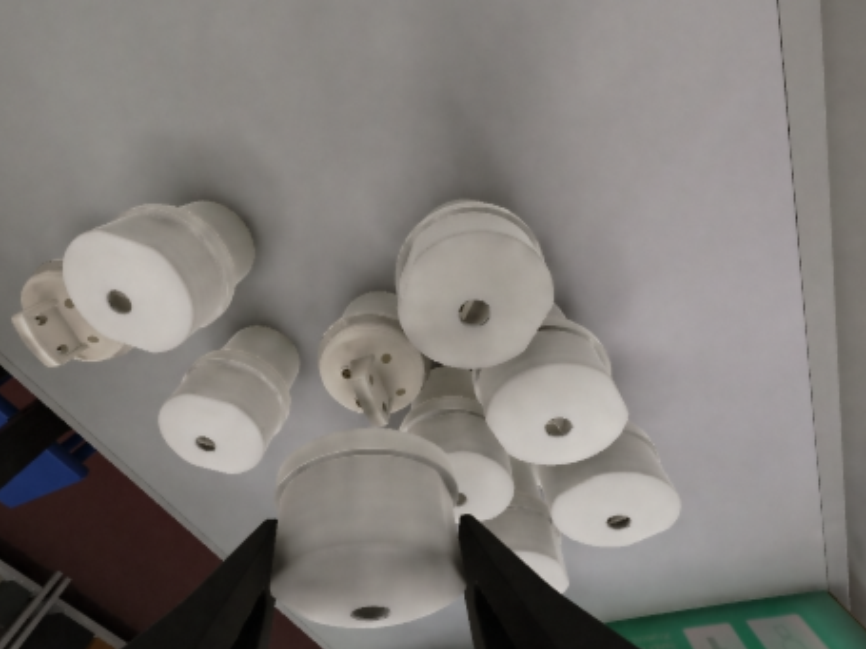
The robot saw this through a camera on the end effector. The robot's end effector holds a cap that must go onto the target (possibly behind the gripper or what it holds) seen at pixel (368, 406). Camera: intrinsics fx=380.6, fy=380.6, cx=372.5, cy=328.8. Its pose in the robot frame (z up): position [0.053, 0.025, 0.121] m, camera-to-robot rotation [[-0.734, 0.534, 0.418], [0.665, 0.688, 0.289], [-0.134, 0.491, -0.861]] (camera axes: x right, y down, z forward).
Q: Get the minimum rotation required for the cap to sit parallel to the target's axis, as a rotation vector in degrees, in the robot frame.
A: [12, 3, 0]

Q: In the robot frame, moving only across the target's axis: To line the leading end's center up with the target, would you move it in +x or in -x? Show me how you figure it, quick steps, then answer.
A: Move right ≈ -4.1 mm, along [-0.64, 0.77, 0.00]
Move away from the camera ≈ 0.6 mm, along [0.77, 0.64, 0.00]
x: -4.1 × -0.64 + 0.6 × 0.77 = 3.1 mm
So: +x

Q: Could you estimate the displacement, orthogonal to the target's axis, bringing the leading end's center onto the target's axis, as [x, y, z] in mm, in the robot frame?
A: [3.1, -2.8, 0.0]

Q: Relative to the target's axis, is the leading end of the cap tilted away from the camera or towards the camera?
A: towards

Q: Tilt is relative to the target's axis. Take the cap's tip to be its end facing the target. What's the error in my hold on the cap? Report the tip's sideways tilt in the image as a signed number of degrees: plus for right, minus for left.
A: -11°

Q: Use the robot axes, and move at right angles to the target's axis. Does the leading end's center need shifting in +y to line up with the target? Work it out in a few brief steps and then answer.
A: Move right ≈ -4.1 mm, along [-0.64, 0.77, 0.00]
Move away from the camera ≈ 0.6 mm, along [0.77, 0.64, 0.00]
y: -4.1 × 0.77 + 0.6 × 0.64 = -2.8 mm
So: no

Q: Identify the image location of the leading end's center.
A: (366,484)

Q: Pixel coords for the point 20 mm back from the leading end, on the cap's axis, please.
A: (369,559)

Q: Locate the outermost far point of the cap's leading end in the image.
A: (355,527)

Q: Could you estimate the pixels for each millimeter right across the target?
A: 2.8

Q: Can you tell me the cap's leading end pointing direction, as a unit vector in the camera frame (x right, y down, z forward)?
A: [-0.05, -0.60, 0.80]

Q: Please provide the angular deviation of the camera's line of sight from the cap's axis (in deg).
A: 59°

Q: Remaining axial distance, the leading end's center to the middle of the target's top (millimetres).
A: 33.0 mm

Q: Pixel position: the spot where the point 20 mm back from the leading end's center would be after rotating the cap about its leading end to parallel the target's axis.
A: (354,553)

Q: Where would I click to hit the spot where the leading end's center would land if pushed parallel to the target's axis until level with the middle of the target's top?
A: (380,407)

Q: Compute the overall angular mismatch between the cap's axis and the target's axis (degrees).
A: 13°
